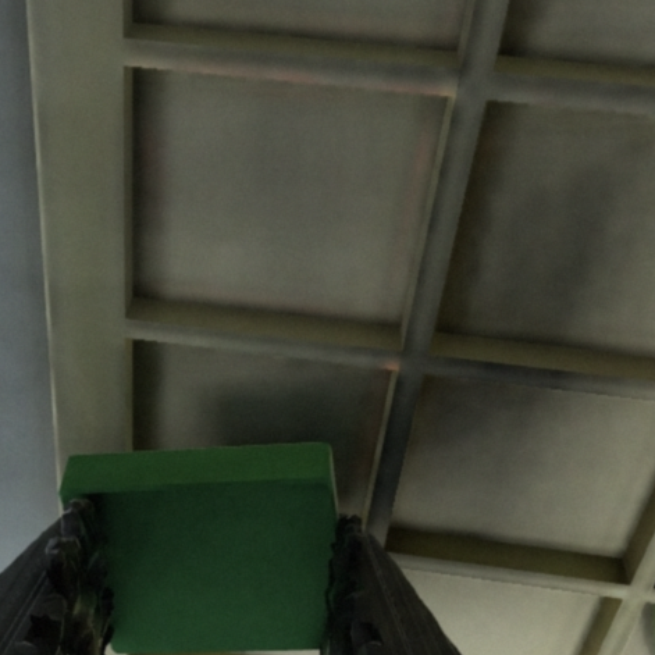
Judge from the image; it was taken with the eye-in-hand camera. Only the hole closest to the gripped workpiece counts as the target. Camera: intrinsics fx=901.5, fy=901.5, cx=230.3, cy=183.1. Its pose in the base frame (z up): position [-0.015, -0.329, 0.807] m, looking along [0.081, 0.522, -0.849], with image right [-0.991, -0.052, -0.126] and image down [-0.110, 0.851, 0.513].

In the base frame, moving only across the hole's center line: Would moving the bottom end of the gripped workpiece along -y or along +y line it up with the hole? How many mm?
-y, 5.5 mm

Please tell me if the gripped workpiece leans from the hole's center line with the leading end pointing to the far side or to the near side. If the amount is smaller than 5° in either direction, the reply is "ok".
ok

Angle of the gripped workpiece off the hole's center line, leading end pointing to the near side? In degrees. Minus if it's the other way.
-1

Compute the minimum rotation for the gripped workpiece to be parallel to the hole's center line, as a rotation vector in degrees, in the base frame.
[-1, 3, 0]

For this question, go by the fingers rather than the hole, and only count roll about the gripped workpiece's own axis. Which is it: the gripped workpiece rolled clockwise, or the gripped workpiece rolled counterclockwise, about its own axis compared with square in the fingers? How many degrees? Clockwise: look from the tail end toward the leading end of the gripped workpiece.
Counterclockwise, 11°

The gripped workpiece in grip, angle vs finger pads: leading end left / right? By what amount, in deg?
0°

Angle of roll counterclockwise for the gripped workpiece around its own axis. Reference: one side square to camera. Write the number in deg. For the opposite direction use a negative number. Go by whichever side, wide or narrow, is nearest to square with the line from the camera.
12

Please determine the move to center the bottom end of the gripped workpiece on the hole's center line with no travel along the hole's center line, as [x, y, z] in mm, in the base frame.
[-2.5, -5.5, 0.0]

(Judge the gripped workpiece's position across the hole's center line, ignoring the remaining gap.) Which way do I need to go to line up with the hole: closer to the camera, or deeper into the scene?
Closer to the camera.

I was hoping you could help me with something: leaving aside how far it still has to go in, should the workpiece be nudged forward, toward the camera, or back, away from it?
forward

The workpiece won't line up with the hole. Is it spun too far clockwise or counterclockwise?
It's spun 11° too far counterclockwise.

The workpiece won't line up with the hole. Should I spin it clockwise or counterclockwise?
Spin it 11° clockwise.

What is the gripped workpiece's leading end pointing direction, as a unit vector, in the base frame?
[0.06, 0.01, -1.00]
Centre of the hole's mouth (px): (250, 449)
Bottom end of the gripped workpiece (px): (216, 535)
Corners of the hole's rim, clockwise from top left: (122, 334), (399, 369), (362, 550), (125, 516)
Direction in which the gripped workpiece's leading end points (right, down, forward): [0.07, -0.51, 0.86]
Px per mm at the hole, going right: 9.4
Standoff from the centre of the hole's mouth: 7.0 mm
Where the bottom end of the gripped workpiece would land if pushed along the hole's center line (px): (224, 481)
